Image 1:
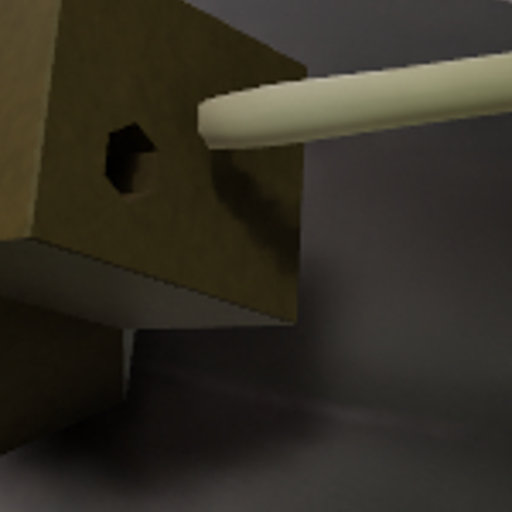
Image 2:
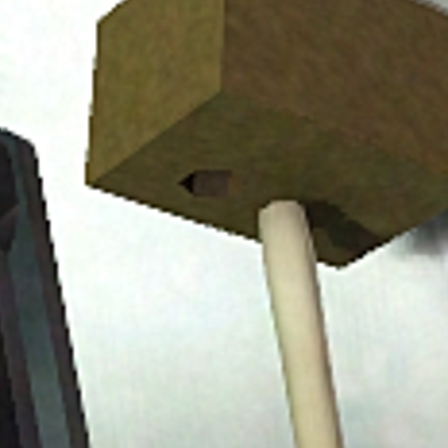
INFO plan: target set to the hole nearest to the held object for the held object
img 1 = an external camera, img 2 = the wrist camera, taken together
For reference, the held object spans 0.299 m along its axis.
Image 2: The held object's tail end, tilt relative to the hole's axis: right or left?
Right

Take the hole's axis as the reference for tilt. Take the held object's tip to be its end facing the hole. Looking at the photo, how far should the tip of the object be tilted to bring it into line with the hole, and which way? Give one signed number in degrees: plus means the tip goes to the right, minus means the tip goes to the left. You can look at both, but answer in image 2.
9°

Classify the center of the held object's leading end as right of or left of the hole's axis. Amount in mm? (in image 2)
Right, 9.2 mm

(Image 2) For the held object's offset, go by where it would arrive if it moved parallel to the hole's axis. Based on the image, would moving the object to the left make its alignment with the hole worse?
No

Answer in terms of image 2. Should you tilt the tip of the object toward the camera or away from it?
away

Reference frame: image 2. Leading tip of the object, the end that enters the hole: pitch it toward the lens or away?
Away
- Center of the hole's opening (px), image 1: [132, 162]
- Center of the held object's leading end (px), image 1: [200, 125]
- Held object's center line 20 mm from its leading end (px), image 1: [372, 101]
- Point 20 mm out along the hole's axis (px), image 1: [289, 141]
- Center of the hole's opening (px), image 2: [212, 184]
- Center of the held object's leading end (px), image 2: [279, 201]
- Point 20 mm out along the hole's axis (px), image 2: [207, 318]
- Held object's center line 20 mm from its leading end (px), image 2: [302, 339]
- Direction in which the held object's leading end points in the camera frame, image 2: [-0.21, -0.85, 0.48]
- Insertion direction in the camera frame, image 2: [-0.06, -0.83, 0.55]
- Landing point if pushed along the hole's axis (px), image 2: [279, 182]
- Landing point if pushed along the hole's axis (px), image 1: [179, 128]

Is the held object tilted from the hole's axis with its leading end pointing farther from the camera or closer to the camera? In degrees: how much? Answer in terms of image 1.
Closer, 10 degrees

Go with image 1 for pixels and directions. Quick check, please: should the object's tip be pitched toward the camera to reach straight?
No

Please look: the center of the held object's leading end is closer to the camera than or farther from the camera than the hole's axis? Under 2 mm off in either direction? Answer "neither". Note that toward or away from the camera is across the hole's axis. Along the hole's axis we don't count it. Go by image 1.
Farther
